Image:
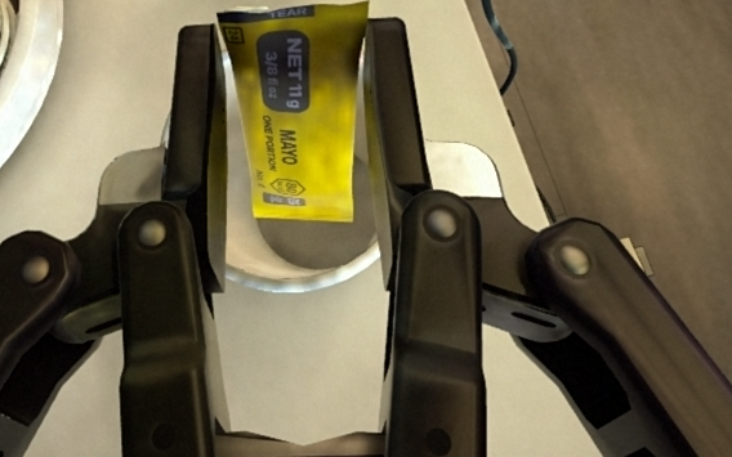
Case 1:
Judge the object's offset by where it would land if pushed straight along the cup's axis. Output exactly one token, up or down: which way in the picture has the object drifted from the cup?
down

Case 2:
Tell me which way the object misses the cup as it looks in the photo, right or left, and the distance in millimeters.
Right, 7 millimeters

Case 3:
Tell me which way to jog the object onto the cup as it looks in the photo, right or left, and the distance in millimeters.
Left, 7 millimeters

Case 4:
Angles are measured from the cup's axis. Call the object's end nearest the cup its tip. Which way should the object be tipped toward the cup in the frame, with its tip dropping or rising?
rising

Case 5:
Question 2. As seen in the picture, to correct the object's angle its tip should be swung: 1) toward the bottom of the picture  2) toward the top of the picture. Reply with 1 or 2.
2

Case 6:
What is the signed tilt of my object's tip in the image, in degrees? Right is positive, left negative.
-6°

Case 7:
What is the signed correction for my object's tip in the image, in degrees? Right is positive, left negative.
6°

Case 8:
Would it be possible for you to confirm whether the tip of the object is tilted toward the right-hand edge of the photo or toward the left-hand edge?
It is tilted toward the left-hand edge.
